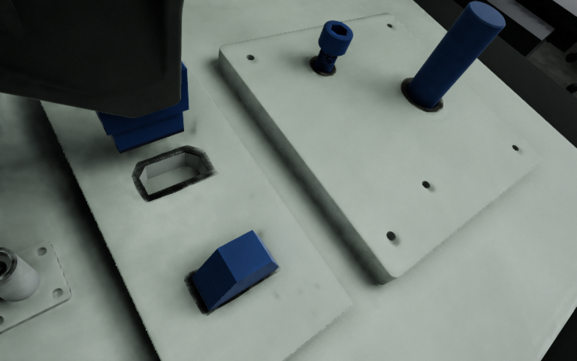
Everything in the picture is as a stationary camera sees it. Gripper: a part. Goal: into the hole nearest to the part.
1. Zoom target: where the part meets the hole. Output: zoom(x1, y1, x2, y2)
zoom(40, 50, 240, 250)
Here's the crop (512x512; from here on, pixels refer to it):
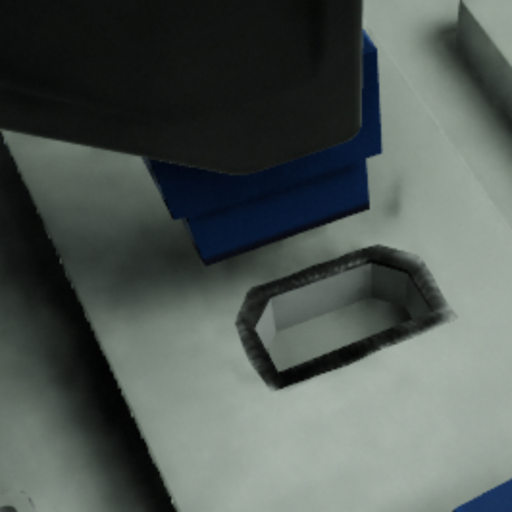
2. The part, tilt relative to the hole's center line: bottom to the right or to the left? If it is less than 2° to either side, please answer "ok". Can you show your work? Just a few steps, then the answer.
Bottom at (273, 205)
10 mm back along its center line: (259, 145)
If it were straight, that would be at (265, 142)
The difference has a component of 5.5 px to the left
At about 10.75 px/mm, that's 5.5 / 10.75 = 0.5 mm
Its back end leans asin(0.5 / 10) = 3° that way, so its bottom points to the right
Answer: Right
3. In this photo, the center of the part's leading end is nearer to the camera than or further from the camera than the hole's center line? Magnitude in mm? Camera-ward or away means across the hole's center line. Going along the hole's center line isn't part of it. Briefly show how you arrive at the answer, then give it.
Bottom at (273, 205), hole at (340, 307)
Gap along the axis ≈ 10.6 mm
Pushed straight in, it lands at (281, 261)
Its miss has a component of 49.5 px further from the camera
Scale that way ≈ 6.9 px/mm
Offset = 49.5 / 6.9 = 7.2 mm
Answer: Further, 7.2 mm
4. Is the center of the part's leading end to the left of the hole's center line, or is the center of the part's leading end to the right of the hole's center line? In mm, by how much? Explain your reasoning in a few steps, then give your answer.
Bottom at (273, 205), hole at (340, 307)
Gap along the axis ≈ 10.6 mm
Pushed straight in, it lands at (281, 261)
Its miss has a component of 54.9 px to the left
Scale that way ≈ 8.88 px/mm
Offset = 54.9 / 8.88 = 6.2 mm
Answer: Left, 6.2 mm
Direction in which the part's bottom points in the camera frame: [-0.22, 0.48, 0.85]
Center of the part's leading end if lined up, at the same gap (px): (338, 255)
